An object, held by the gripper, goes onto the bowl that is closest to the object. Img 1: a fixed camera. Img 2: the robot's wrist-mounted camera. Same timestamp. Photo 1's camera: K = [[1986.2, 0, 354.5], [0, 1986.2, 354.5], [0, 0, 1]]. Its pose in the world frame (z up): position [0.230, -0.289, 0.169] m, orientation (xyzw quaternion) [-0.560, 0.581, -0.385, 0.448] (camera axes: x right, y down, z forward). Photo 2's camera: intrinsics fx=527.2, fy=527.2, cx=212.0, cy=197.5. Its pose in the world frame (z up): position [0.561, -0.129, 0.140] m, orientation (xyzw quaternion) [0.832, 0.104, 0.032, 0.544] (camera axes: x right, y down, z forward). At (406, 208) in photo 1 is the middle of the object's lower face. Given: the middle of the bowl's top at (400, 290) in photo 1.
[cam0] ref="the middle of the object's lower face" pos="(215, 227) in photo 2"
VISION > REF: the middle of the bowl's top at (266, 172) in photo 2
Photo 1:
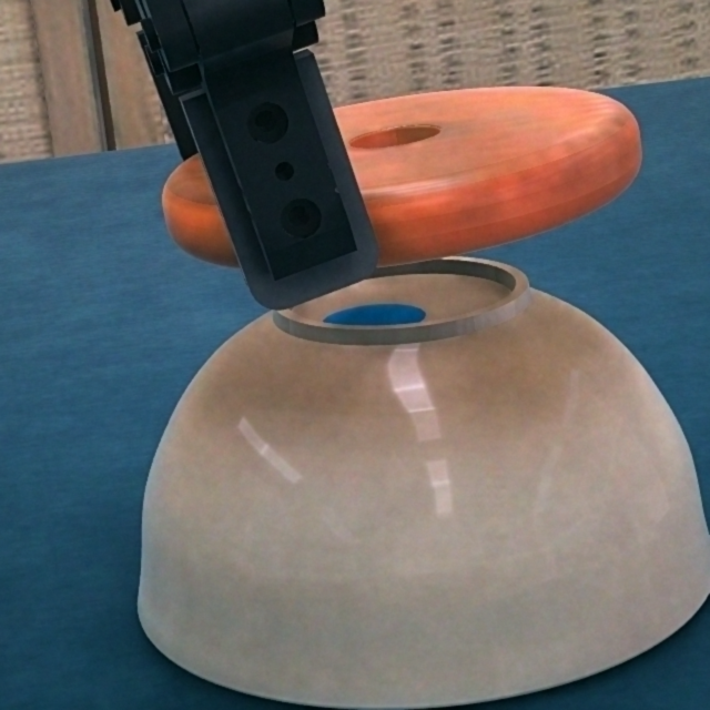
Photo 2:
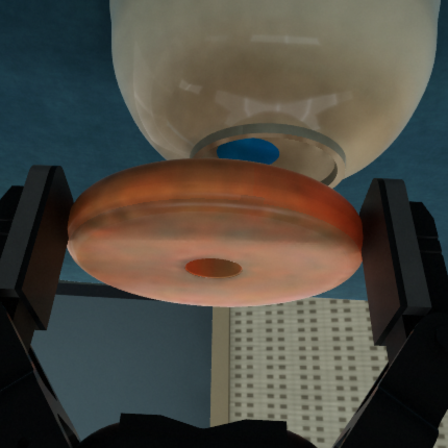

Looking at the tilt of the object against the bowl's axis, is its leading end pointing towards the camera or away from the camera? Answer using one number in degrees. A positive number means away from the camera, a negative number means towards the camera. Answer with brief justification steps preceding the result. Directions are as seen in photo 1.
Leading end at (406, 208)
10 mm back along its center line: (398, 156)
If it were straight, that would be at (401, 155)
The difference has a component of 0.0 px away from the camera
At about 1.14 px/mm, that's 0.0 / 1.14 = 0.0 mm
Its tail end leans asin(0.0 / 10) = 0° that way
So: 0
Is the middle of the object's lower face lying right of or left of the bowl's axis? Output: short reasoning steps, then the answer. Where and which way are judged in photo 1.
Leading end at (406, 208), bowl at (400, 290)
Gap along the axis ≈ 20.1 mm
Pushed straight on, it lands at (414, 311)
Its miss has a component of 12.5 px right
Scale that way ≈ 5.19 px/mm
Offset = 12.5 / 5.19 = 2.4 mm
So: Right
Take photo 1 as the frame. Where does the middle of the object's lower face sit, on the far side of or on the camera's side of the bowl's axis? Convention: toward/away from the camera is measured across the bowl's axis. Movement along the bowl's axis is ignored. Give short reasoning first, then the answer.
Photo 1: leading end at (406, 208), bowl at (400, 290)
Photo 2: leading end at (215, 227), bowl at (266, 172)
Let g be the gap along the axis, d the offset away from photo 1's camera, and s the offset to the right in photo 1
s ≈ 2.4 mm
In photo 1 it looks 15.1 mm out along the axis: 0.96 g + 0.27 d = 15.1
In photo 2 it looks -15.4 mm across the axis (right is positive): 0.96 d - 0.26 s = -15.4
Solving: g = 20.1 mm, d = -15.4 mm
So: Camera's side
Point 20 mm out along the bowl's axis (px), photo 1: (391, 191)
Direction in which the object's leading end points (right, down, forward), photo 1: [0.15, 0.94, 0.30]
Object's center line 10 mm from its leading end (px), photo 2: (214, 257)
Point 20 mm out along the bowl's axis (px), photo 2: (265, 230)
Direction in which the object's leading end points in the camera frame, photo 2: [0.04, -0.89, 0.46]
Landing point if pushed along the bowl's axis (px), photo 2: (219, 169)
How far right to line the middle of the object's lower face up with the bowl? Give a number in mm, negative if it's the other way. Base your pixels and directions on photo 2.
15.4
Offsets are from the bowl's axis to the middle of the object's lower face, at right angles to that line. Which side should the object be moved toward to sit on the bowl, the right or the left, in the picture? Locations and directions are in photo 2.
right
